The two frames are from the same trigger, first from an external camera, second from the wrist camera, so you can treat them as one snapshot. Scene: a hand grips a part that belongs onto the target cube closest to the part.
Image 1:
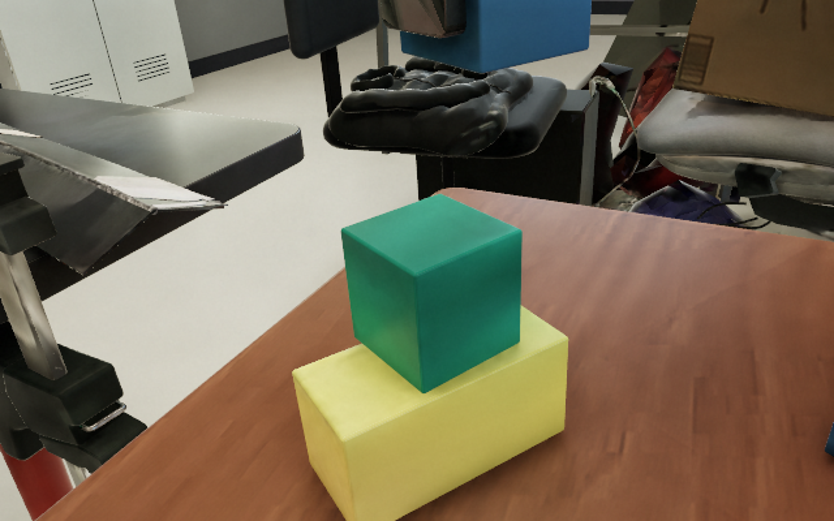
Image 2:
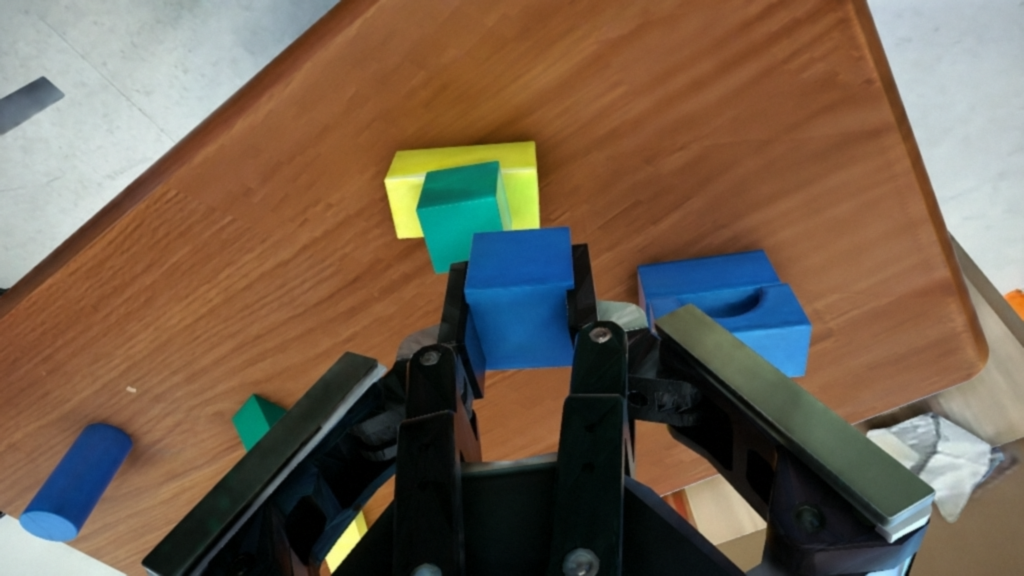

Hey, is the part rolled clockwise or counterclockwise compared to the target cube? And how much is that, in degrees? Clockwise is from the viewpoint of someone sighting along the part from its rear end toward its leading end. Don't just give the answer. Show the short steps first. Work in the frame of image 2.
Across its leading end, its midline runs from (479, 272) to (572, 266)
Matched to the target cube, that would run from (480, 275) to (571, 263)
So it's rolled about 5° clockwise
So: Clockwise, 5°
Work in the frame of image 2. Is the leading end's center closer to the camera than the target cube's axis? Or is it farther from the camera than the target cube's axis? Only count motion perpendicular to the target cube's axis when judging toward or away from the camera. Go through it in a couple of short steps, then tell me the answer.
Image 2: leading end at (525, 269), target cube at (464, 237)
Image 1: leading end at (492, 51), target cube at (429, 228)
Let g be the gap along the axis, d the offset away from image 2's camera, and s the offset to the right in image 2
s ≈ 21.2 mm
In image 2 it looks 6.8 mm out along the axis: 0.54 g + 0.84 d - 0.07 s = 6.8
In image 1 it looks 37.7 mm out along the axis: 0.9 g - 0.41 d + 0.16 s = 37.7
Solving: g = 33.0 mm, d = -11.3 mm
So: Closer
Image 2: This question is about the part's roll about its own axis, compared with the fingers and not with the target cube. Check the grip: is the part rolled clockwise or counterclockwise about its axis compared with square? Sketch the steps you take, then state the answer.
Across its leading end, its midline runs from (479, 272) to (572, 266)
Square in the fingers, that would run from (480, 276) to (571, 262)
So it's rolled about 6° clockwise
So: Clockwise
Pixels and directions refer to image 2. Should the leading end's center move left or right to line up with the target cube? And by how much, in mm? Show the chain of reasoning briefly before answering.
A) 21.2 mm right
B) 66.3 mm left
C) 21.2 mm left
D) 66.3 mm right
Leading end at (525, 269), target cube at (464, 237)
Gap along the axis ≈ 33.1 mm
Pushed straight on, it lands at (525, 215)
Its miss has a component of 59.4 px right
Scale that way ≈ 2.8 px/mm
Offset = 59.4 / 2.8 = 21.2 mm
So: C
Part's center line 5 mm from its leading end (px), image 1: (491, 27)
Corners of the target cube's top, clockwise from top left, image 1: (338, 227), (440, 191), (524, 229), (414, 275)
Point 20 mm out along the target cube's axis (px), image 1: (424, 140)
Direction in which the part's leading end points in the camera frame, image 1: [0.07, 0.87, 0.49]
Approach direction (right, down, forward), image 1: [0.06, 0.88, 0.48]
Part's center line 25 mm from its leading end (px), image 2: (524, 321)
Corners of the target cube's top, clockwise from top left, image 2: (414, 209), (496, 196), (511, 264), (435, 275)
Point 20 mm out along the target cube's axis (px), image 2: (459, 269)
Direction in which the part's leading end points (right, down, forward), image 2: [0.03, -0.60, 0.80]
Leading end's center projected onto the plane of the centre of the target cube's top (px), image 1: (492, 192)
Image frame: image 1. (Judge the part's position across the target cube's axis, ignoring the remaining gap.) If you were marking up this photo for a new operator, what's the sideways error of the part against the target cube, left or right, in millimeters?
Right, 14.7 mm
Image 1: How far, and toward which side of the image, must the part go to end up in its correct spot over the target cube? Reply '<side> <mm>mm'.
left 14.7mm
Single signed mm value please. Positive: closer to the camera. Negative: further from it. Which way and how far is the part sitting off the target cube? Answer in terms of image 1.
-19.0
